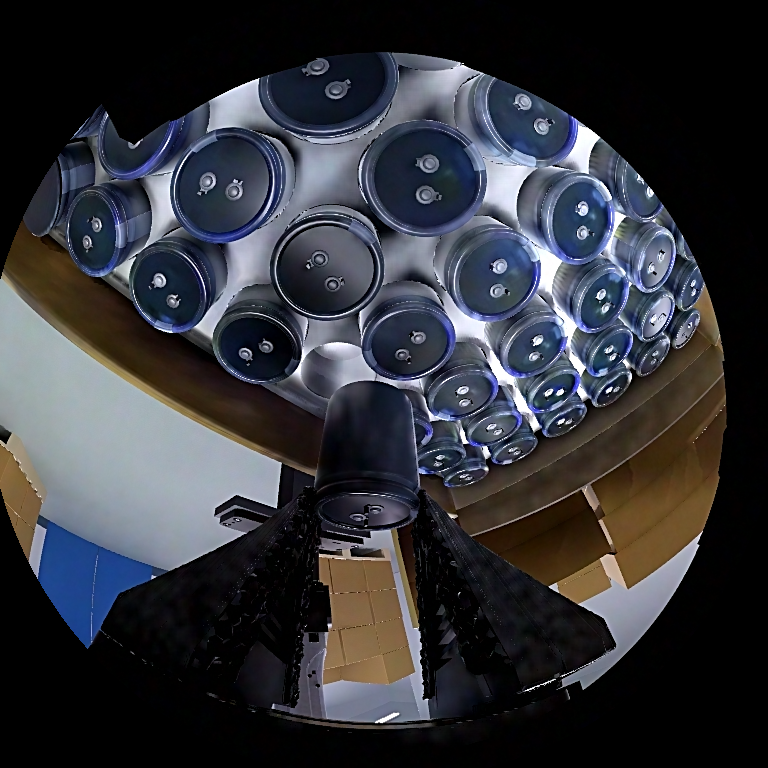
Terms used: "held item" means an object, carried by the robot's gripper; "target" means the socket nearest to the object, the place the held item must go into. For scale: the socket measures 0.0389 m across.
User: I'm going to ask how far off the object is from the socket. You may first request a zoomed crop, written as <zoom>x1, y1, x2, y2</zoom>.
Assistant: <zoom>220, 270, 520, 570</zoom>
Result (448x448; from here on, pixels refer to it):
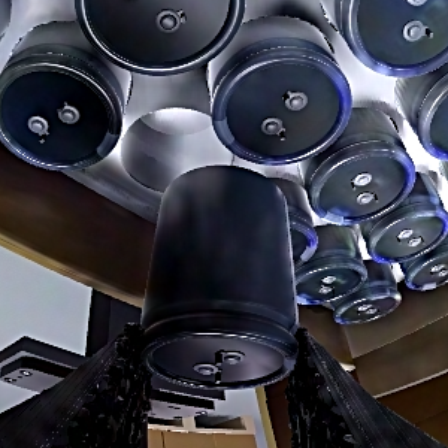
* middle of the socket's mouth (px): x=176, y=155
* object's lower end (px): x=223, y=209
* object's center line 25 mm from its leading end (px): x=221, y=278
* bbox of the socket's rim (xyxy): [120, 109, 233, 193]
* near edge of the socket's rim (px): x=173, y=108
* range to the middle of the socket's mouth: 14.2 cm
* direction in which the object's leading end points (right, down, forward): [-0.01, -0.67, 0.75]
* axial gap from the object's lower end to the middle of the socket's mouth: 25 mm
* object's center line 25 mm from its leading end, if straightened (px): x=230, y=281
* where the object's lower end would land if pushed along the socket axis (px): x=219, y=154
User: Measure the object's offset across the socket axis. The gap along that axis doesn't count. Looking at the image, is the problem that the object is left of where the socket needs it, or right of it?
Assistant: It's right of it.
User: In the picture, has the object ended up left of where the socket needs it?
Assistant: No
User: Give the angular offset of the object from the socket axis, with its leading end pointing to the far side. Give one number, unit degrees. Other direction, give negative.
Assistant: +3
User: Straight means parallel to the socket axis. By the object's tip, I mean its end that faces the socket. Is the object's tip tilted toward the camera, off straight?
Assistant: No.
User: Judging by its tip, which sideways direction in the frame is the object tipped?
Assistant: Right
